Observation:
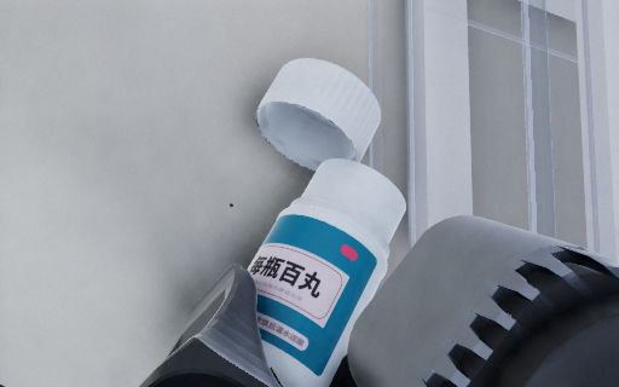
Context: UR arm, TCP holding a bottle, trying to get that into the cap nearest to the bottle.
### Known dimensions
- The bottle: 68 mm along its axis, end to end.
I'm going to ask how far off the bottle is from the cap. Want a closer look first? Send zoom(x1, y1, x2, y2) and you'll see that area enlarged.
zoom(200, 7, 580, 387)
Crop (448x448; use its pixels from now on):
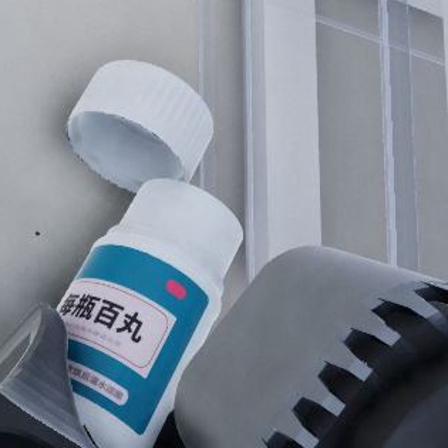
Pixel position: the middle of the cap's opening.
[125, 156]
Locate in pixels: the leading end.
[190, 216]
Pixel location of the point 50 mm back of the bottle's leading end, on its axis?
[103, 376]
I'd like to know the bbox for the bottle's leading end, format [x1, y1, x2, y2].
[139, 178, 242, 250]
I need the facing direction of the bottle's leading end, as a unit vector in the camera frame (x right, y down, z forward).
[0.45, -0.78, 0.44]
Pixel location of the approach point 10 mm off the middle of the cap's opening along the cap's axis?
[109, 186]
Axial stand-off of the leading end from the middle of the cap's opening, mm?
3 mm
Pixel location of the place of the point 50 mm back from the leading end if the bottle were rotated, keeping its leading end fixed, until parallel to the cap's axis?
[109, 380]
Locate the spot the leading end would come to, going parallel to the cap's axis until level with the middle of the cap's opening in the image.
[194, 207]
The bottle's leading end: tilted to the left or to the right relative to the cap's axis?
right
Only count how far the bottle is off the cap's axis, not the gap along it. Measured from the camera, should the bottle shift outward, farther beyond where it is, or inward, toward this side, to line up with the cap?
Inward
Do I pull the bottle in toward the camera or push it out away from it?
Pull it in toward the camera, 8 mm.
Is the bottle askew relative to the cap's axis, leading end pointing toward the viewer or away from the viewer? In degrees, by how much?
away, 1°
